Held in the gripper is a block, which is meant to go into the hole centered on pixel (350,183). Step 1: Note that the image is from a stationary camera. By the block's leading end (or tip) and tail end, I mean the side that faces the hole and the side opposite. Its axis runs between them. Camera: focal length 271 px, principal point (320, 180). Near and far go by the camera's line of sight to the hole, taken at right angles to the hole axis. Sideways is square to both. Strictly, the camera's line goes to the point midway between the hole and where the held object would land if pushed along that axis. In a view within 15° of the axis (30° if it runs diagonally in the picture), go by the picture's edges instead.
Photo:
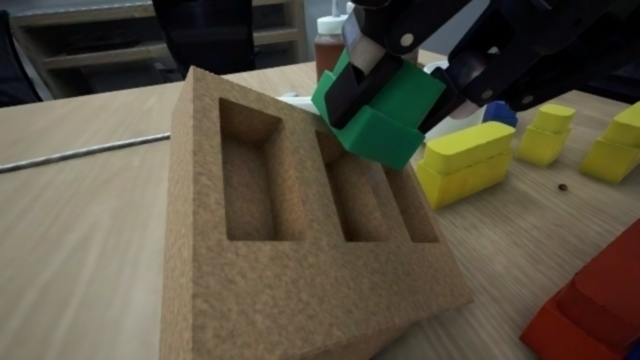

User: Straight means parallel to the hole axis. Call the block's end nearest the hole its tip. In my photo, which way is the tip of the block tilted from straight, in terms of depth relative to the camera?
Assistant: Toward the camera

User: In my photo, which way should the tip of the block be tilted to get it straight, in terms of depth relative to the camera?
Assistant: Away from the camera

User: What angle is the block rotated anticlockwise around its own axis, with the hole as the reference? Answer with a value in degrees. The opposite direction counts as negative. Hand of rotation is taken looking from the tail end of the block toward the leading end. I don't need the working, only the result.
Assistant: -11.4

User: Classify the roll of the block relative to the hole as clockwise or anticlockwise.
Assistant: clockwise

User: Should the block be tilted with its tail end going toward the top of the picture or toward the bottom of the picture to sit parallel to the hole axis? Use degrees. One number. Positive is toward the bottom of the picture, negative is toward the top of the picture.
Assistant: 18.5

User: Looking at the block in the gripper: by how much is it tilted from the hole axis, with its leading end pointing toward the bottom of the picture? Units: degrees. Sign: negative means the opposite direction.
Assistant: 18.5
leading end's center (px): (350, 131)
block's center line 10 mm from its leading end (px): (360, 114)
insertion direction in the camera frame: [-0.60, 0.50, 0.62]
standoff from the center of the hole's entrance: 14.2 mm
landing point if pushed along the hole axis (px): (333, 147)
